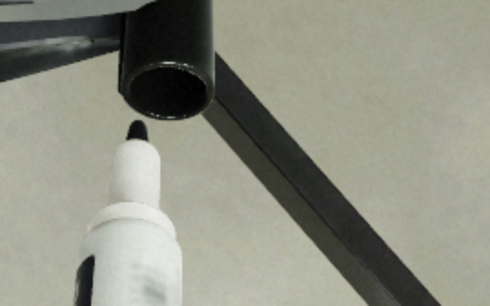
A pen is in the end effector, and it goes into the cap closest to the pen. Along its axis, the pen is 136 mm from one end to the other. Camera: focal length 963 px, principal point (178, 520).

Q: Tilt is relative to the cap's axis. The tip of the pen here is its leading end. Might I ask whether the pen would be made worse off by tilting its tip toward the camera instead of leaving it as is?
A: No
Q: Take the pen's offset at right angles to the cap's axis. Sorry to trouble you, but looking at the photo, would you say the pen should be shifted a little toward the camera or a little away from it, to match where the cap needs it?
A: toward
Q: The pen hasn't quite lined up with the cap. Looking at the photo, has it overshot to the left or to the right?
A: It has overshot to the left.
